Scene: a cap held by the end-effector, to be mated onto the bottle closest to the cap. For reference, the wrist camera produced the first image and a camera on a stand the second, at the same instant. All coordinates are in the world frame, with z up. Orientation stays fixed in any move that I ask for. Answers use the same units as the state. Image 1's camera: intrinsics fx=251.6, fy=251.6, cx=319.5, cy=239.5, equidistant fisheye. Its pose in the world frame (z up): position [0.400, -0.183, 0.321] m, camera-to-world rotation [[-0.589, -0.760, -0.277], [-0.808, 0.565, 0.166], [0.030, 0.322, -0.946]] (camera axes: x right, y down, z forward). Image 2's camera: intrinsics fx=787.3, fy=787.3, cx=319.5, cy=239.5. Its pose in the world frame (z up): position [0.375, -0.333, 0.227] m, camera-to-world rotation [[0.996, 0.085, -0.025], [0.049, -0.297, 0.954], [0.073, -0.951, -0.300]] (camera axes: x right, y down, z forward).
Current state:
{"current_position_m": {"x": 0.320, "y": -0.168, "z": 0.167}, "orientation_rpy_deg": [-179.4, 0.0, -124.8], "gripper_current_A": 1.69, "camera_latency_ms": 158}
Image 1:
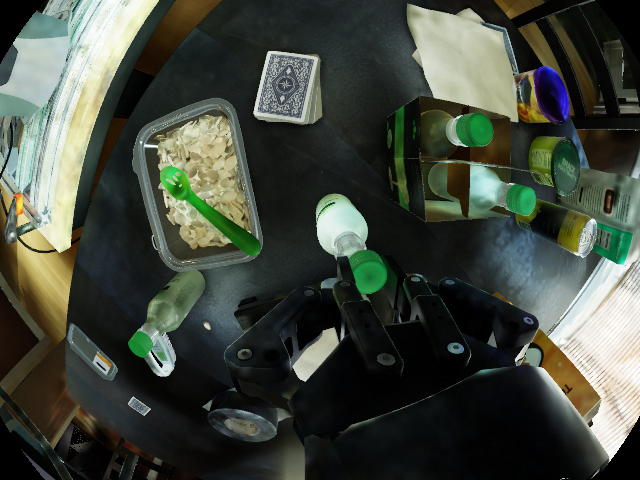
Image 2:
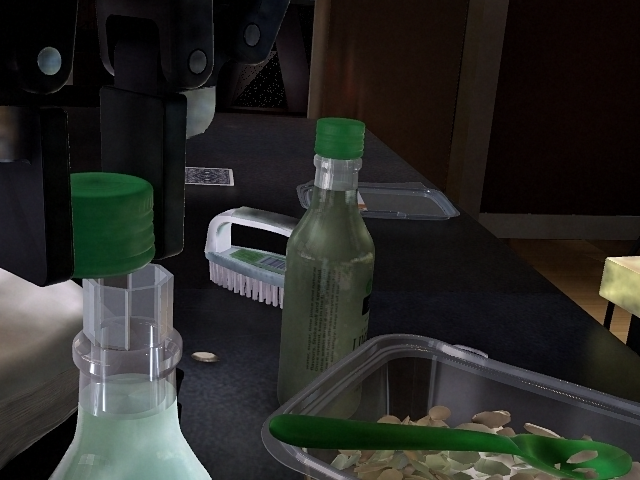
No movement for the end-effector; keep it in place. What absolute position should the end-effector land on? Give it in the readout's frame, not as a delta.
{"x": 0.320, "y": -0.168, "z": 0.167}
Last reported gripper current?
1.69 A
